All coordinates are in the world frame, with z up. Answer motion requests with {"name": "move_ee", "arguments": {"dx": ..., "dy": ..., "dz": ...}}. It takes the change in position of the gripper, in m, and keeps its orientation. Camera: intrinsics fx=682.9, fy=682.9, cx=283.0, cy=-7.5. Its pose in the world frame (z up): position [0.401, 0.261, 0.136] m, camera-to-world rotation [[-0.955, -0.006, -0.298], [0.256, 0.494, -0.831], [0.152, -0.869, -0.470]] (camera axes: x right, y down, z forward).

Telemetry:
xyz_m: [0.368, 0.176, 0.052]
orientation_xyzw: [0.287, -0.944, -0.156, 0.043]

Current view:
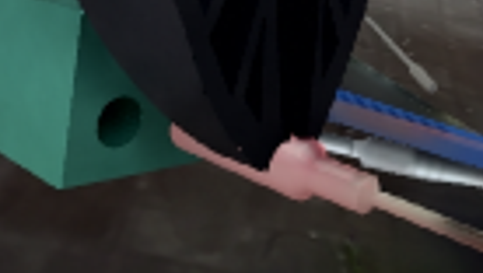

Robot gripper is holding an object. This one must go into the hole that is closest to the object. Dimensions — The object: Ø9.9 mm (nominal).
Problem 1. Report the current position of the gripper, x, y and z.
[0.368, 0.176, 0.052]

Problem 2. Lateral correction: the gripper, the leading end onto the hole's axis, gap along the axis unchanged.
{"name": "move_ee", "arguments": {"dx": 0.003, "dy": 0.003, "dz": -0.003}}
